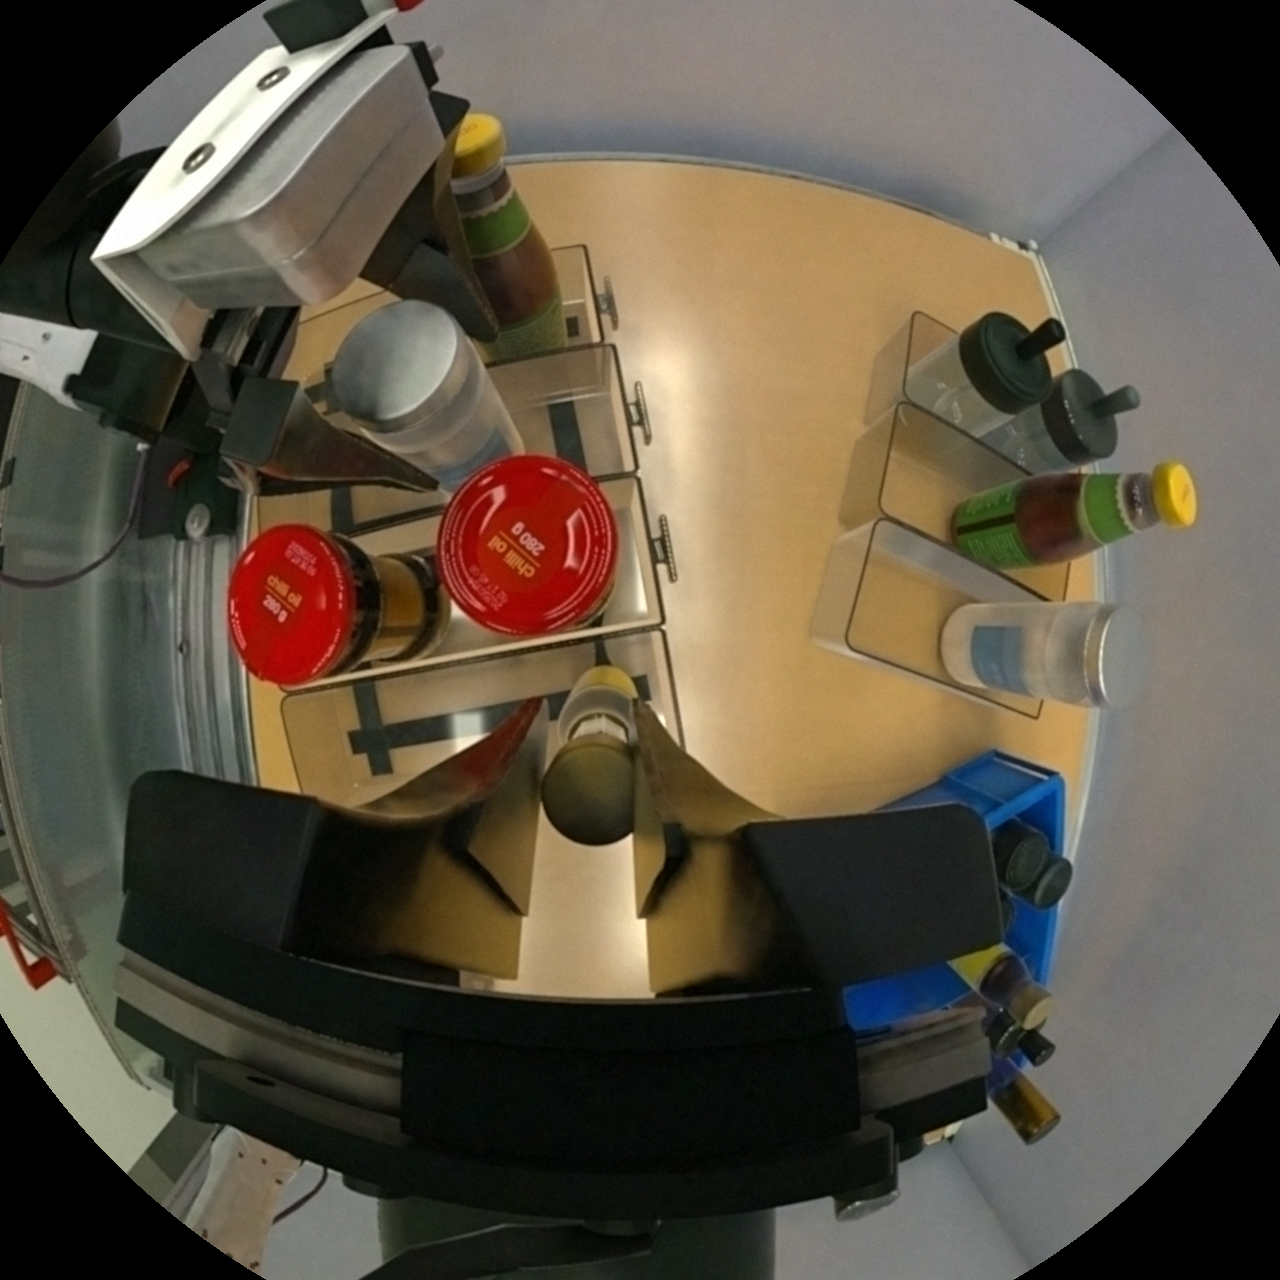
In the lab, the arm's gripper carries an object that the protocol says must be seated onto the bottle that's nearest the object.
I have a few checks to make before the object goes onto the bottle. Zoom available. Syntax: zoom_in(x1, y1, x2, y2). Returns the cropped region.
zoom_in(520, 670, 680, 830)
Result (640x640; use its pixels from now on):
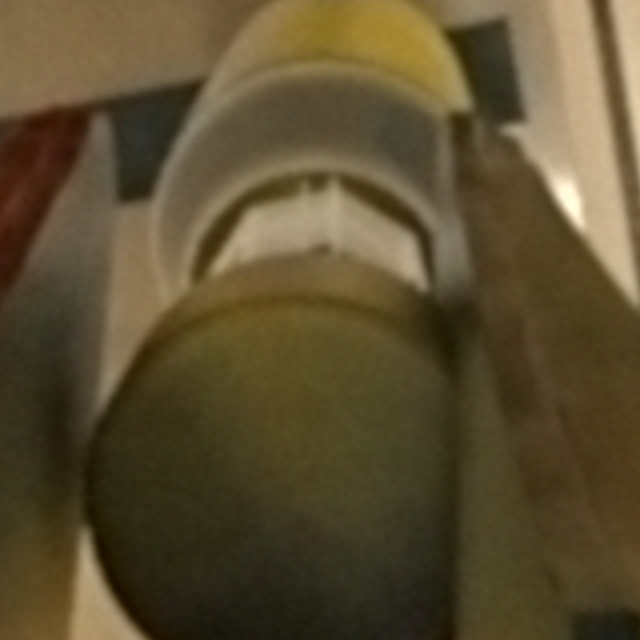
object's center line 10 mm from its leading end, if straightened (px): (303, 484)

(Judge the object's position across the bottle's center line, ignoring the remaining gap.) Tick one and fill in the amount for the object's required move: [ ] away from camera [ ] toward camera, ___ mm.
Away from camera, 1.7 mm

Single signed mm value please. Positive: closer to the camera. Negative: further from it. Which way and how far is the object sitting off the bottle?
1.7
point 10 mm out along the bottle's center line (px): (311, 377)
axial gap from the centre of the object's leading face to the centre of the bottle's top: 0.0312 m

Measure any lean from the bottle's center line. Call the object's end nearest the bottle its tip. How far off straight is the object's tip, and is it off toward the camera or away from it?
4°, away from the camera

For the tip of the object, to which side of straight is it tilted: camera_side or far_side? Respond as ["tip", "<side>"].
["tip", "far_side"]
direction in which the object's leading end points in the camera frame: [-0.05, 0.03, 1.00]
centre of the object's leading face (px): (307, 438)

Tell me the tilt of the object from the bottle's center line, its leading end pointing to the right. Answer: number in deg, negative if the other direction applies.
0
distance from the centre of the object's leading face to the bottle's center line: 0.0017 m
